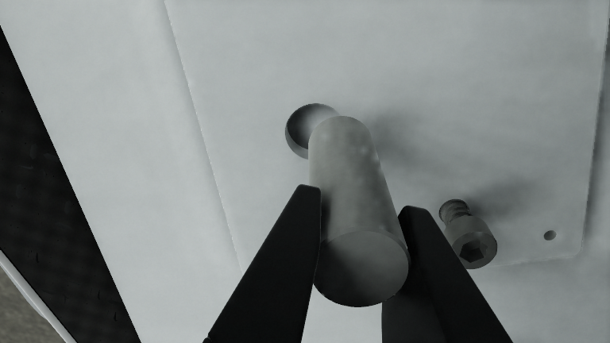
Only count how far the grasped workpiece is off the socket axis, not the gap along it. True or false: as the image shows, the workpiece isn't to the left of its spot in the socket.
True
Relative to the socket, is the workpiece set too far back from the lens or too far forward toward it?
Too far forward toward the lens, 2 mm.
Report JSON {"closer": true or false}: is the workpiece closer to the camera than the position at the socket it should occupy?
{"closer": true}
